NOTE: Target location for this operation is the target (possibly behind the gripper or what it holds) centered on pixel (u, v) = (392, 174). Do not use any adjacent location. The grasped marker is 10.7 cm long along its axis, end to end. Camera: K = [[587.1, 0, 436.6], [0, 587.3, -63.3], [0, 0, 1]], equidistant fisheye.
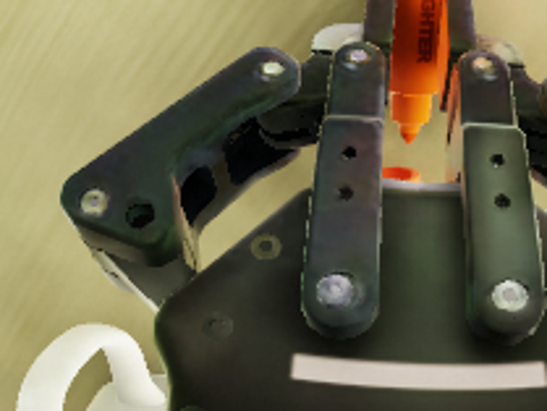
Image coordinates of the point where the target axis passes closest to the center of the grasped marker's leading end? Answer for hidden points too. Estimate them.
(391, 145)
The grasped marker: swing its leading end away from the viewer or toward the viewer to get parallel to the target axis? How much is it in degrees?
toward, 5 degrees
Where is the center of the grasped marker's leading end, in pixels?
(407, 145)
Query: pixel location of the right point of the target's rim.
(413, 173)
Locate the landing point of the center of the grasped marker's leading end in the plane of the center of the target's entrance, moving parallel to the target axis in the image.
(408, 174)
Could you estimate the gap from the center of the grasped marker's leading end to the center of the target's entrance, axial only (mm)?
9.0 mm
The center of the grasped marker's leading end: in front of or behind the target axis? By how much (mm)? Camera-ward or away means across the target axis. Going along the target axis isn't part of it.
Hard to tell from this view: probably between 3.0 mm in front and 8.0 mm behind. I'd look again from closer, or from another side.
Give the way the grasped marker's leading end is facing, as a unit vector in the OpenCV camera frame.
[-0.07, 1.00, 0.01]
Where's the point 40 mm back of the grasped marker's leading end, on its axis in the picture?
(417, 14)
